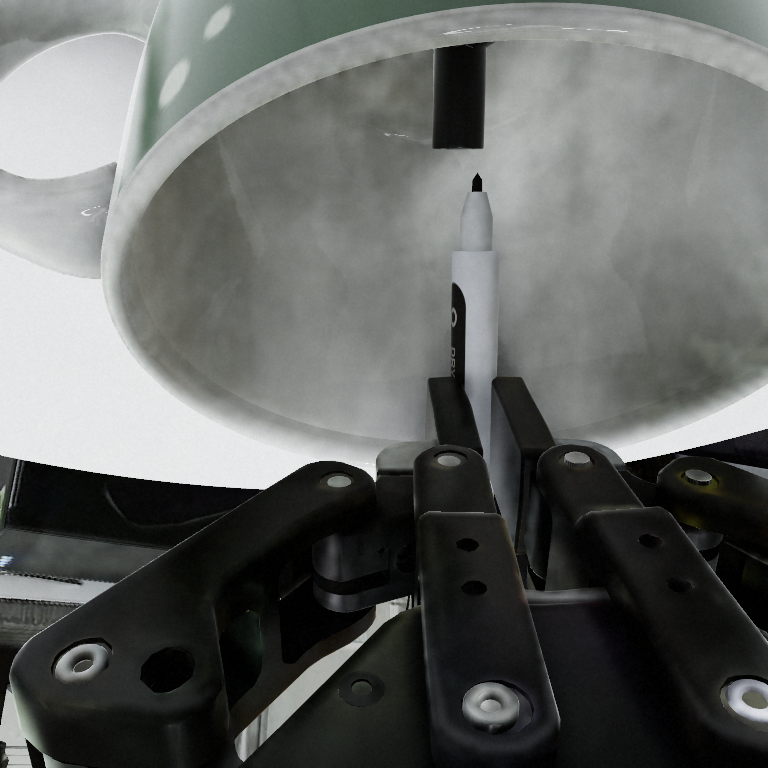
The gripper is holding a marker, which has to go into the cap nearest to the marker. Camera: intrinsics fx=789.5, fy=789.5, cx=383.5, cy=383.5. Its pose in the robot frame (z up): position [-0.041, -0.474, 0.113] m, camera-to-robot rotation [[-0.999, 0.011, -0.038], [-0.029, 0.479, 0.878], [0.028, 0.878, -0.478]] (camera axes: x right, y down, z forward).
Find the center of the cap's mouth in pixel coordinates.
(457, 149)
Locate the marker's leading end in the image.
(477, 172)
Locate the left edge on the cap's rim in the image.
(438, 149)
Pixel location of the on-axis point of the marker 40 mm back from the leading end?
(473, 363)
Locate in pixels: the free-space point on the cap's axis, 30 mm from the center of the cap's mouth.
(454, 300)
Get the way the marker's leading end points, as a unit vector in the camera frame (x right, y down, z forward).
[0.00, -0.98, -0.19]
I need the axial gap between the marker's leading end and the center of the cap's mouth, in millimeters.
4 mm
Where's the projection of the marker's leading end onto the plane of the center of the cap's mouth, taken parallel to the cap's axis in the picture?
(478, 149)
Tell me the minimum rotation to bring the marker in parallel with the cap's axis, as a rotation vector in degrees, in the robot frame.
[-5, 0, 0]
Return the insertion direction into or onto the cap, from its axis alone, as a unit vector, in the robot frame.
[0.00, -0.70, -0.72]
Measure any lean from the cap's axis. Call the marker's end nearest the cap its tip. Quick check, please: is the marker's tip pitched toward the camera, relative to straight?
No
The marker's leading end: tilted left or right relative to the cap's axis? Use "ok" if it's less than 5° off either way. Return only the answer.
ok
